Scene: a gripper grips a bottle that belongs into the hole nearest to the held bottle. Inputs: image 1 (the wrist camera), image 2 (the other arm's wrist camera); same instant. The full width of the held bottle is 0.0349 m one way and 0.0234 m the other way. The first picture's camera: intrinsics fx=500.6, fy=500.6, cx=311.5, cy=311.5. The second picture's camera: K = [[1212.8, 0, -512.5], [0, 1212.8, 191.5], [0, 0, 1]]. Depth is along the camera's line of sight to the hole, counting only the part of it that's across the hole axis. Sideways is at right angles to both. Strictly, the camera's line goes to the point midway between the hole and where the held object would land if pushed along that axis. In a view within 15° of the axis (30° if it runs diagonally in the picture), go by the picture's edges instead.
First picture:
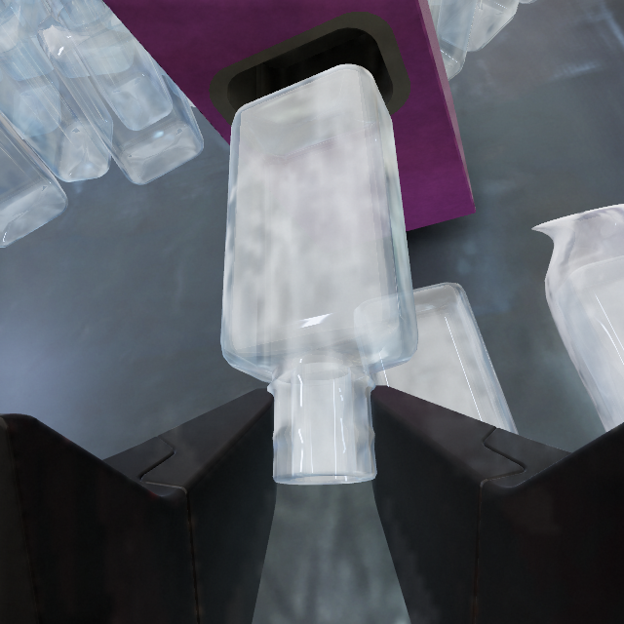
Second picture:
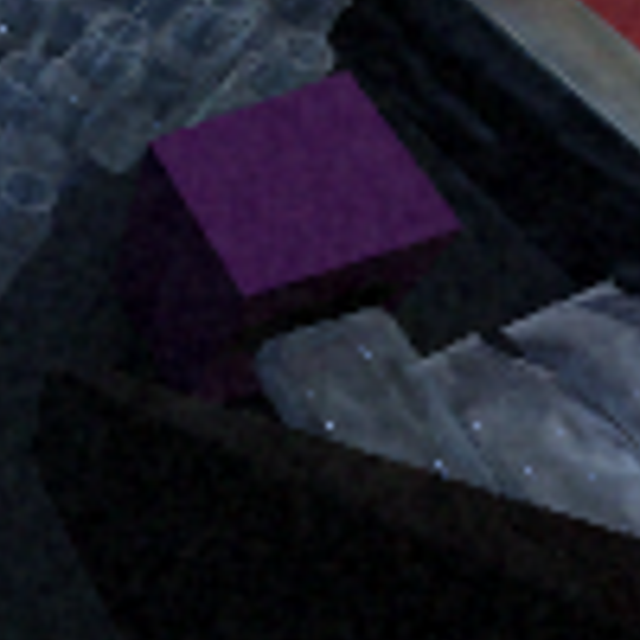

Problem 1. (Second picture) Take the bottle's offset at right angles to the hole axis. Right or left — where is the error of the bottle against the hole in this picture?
Left
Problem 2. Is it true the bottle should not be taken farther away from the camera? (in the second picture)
Yes
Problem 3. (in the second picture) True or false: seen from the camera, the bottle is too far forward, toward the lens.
False
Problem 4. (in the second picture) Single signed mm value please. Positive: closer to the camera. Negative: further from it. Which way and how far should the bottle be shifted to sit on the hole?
2
